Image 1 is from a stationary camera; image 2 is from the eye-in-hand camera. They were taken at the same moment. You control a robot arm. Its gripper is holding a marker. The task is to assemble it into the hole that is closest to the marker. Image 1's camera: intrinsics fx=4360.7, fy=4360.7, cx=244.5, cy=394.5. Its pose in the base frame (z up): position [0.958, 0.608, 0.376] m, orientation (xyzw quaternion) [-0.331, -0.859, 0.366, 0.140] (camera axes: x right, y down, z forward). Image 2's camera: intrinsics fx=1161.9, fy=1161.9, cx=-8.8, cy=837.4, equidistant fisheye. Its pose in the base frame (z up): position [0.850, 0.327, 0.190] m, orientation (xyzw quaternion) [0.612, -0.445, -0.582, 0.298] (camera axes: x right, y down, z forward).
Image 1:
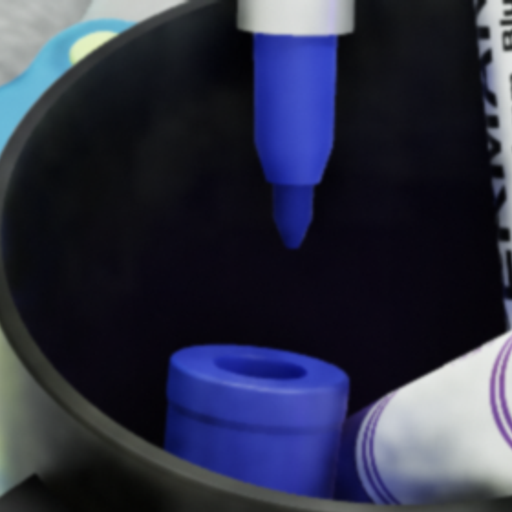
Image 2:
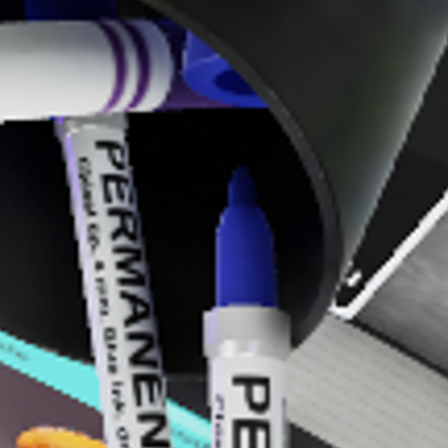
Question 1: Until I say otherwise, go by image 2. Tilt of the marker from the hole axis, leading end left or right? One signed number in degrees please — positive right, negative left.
-6

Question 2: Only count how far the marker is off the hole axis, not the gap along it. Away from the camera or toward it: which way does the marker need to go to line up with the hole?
toward

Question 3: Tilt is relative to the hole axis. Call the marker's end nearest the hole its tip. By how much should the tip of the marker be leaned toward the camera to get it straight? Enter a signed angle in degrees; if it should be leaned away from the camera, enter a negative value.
2°
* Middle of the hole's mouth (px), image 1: (260, 367)
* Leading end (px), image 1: (292, 247)
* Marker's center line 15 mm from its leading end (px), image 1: (295, 105)
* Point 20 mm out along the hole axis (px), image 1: (281, 181)
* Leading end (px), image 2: (241, 168)
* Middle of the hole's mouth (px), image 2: (248, 83)
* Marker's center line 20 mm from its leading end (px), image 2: (245, 296)
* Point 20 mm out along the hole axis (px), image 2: (240, 207)
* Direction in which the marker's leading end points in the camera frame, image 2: [0.00, -0.98, -0.19]
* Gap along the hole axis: 12.9 mm
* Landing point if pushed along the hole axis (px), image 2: (246, 89)
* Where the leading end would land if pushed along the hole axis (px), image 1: (278, 366)

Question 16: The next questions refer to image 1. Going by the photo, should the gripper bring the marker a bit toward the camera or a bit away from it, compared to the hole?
A bit toward the camera, 1.5 mm.

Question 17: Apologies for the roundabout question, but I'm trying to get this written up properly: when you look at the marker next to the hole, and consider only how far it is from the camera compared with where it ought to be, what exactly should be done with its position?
Move it closer to the camera
